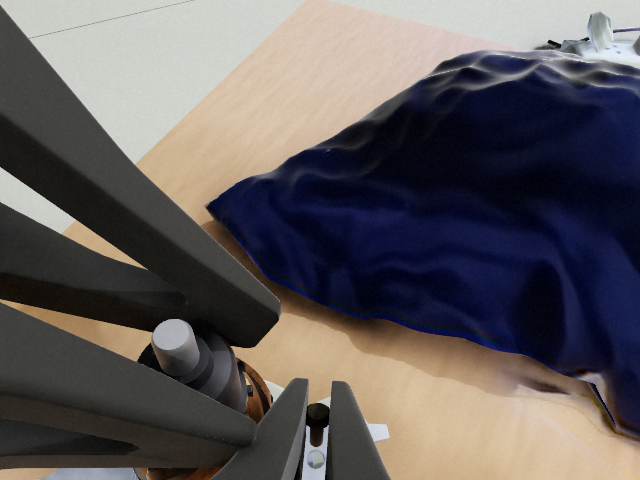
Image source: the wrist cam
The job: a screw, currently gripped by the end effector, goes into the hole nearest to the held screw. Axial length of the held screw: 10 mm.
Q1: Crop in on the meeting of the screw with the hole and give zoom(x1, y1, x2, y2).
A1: zoom(270, 380, 370, 480)
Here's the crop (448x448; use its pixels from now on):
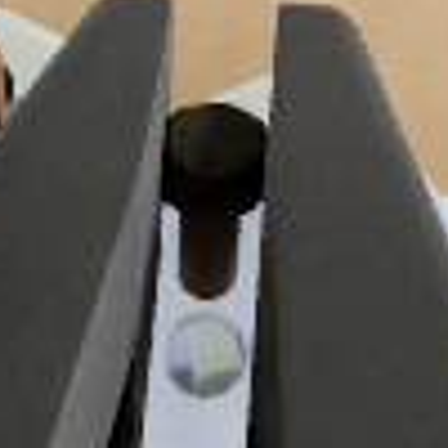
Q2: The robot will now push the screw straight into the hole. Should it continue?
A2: No. Swing the screw's top 16 degrees toward the viewer, pivoting on its bottom. Move the screw 2 mm away from the viewer. Then push it straight in.
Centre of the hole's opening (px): (203, 355)
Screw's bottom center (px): (206, 279)
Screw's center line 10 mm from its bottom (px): (214, 137)
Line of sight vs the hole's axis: 18 degrees
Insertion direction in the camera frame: [-0.03, 0.65, 0.76]
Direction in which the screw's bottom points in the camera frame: [-0.04, 0.83, 0.56]
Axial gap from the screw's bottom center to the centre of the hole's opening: 16 mm
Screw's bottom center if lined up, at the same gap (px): (213, 239)
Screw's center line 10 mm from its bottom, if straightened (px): (213, 197)
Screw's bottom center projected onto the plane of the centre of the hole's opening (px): (198, 392)
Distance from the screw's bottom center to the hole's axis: 2 mm
